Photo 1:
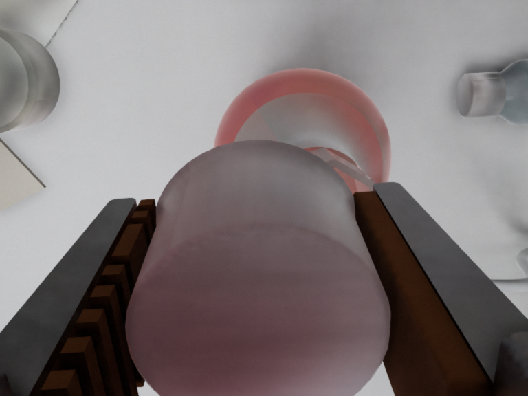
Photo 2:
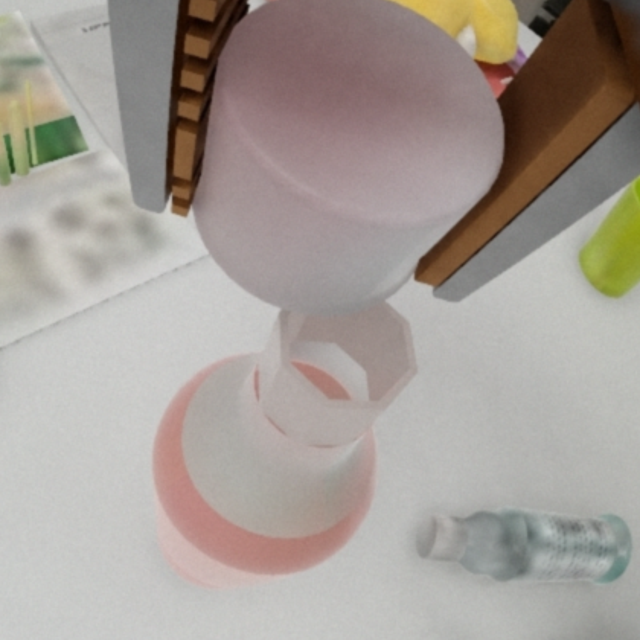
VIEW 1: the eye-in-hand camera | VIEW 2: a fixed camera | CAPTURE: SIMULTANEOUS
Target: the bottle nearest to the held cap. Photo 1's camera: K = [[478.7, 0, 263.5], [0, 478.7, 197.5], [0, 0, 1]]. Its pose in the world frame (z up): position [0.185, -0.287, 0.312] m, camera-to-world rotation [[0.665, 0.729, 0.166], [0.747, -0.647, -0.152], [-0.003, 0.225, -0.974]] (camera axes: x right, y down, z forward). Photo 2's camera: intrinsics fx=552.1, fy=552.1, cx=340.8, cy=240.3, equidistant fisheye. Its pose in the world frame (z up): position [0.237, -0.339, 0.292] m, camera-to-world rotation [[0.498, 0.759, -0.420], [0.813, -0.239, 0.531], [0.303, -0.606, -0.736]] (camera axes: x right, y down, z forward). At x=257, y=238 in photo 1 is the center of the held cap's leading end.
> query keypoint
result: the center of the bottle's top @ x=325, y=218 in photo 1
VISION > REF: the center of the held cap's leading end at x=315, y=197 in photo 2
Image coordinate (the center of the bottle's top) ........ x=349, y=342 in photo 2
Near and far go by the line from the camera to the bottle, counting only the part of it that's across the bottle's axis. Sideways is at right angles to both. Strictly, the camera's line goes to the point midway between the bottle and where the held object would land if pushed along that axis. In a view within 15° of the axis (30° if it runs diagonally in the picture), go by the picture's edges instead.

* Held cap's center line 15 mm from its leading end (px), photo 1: x=258, y=301
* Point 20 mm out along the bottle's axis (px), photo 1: x=340, y=251
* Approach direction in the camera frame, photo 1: [0.00, -0.23, 0.97]
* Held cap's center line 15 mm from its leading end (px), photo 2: x=350, y=128
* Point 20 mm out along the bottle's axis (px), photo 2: x=397, y=272
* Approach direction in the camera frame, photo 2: [-0.30, 0.61, 0.74]
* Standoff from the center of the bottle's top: 24.5 mm
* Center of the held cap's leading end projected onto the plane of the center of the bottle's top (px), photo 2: x=275, y=298
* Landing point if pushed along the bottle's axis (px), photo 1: x=259, y=201
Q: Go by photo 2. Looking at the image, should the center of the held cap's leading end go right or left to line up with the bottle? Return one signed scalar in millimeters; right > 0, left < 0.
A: 13.9
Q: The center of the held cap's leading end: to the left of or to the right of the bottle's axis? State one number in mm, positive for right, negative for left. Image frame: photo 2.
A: -13.9
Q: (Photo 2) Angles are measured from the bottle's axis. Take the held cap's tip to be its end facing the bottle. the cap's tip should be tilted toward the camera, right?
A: yes
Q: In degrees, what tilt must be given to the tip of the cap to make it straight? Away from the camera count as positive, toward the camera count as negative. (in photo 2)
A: -12.4°
